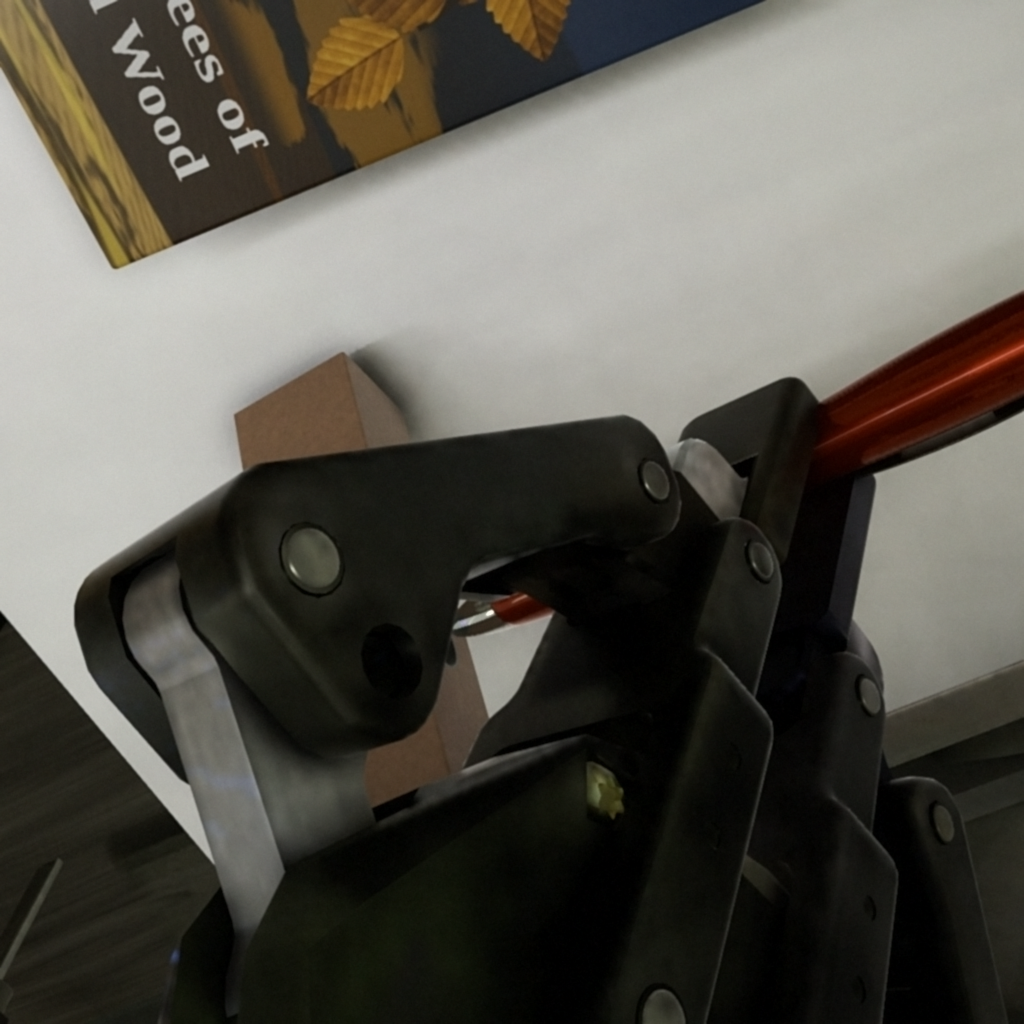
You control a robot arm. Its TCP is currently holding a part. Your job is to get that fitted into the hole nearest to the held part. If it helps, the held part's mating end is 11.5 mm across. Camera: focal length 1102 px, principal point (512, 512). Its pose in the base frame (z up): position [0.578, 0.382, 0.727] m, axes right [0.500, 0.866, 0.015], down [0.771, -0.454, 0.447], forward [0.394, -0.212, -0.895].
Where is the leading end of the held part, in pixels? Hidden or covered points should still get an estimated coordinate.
(454, 627)

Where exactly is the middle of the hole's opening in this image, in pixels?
(439, 636)

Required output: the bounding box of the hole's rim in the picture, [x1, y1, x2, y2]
[422, 606, 456, 665]

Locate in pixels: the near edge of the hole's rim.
(429, 640)

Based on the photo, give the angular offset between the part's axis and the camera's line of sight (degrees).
47

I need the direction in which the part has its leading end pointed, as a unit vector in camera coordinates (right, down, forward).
[-0.68, 0.40, 0.61]

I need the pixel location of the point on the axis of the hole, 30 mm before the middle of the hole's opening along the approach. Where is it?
(574, 568)

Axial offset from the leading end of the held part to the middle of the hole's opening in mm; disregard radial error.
3.7 mm

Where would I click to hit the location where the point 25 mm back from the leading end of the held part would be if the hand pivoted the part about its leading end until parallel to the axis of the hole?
(567, 571)

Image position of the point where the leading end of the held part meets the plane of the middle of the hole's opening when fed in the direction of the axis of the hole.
(438, 636)

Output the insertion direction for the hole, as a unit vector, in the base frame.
[0.00, -1.00, 0.00]

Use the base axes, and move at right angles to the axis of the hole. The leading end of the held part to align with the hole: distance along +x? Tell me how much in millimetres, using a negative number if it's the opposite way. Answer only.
+0.3

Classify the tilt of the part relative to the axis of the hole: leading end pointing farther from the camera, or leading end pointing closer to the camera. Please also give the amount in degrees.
26 deg farther
